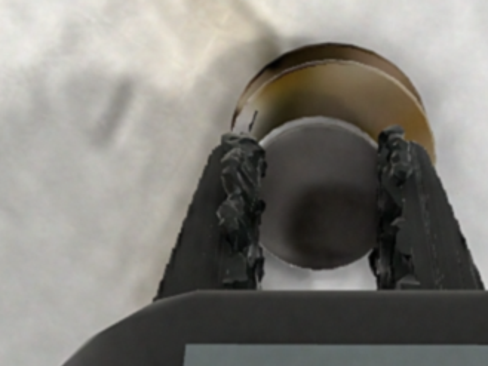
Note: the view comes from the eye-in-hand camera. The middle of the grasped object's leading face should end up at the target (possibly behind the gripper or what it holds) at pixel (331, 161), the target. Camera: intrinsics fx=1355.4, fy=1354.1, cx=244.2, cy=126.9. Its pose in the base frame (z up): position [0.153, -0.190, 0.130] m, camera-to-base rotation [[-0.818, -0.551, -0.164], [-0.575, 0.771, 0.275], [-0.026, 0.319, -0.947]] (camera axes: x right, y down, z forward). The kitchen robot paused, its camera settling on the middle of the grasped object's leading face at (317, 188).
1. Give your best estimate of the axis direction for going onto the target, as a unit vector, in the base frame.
[0.00, 0.00, -1.00]
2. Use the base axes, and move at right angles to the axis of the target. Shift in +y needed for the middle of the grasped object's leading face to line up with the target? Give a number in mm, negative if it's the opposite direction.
-3.2
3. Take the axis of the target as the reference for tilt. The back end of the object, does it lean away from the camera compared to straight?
No
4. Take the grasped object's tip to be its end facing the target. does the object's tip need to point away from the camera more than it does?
no
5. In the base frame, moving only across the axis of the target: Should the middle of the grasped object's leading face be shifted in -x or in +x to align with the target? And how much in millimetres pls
+x, 0.2 mm
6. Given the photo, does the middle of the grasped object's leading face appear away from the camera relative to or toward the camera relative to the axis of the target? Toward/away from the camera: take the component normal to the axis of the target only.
Away
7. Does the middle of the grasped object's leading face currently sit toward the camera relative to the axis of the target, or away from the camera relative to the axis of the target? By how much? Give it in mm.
Away, 2.6 mm
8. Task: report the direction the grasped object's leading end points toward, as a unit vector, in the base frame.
[-0.06, 0.06, -1.00]
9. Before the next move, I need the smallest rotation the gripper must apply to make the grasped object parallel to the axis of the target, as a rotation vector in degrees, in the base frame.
[-4, -4, 0]
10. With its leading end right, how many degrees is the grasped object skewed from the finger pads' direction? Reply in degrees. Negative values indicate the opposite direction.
0.0
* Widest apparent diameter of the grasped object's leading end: 149 px
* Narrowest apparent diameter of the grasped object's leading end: 142 px
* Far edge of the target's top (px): (339, 257)
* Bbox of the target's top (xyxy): [228, 62, 435, 256]
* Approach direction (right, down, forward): [0.03, -0.32, 0.95]
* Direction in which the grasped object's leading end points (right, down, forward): [0.04, -0.24, 0.97]
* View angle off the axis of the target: 20.2°
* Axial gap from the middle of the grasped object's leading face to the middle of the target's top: 1.3 mm
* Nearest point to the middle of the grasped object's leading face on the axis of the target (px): (332, 166)
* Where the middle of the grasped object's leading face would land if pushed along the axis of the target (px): (317, 184)
